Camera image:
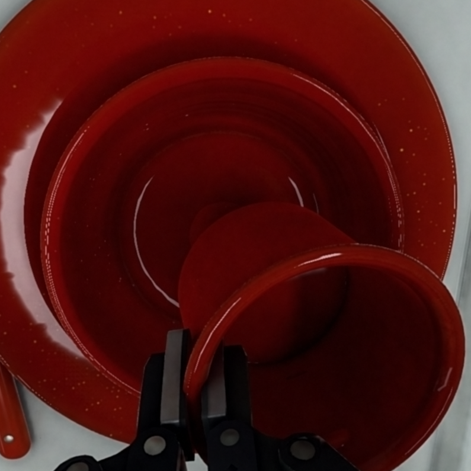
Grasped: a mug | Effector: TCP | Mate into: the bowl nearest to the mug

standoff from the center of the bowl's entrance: 10.9 mm
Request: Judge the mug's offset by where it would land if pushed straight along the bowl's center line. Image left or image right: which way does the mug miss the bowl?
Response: Image right
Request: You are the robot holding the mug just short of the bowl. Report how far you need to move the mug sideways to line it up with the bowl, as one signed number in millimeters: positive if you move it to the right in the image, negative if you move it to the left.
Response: -11.3 mm
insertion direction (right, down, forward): [-0.22, -0.37, 0.90]
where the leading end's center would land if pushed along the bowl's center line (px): x=261, y=280
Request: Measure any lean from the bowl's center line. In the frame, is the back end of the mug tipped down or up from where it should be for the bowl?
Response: down
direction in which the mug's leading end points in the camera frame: [-0.26, -0.42, 0.87]
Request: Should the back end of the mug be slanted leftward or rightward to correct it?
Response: It should be slanted leftward.
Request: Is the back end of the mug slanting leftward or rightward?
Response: It slants rightward.
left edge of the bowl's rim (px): x=52, y=271
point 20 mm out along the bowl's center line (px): x=245, y=272
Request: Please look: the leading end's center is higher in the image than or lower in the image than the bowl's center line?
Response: lower
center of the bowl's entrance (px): x=237, y=259
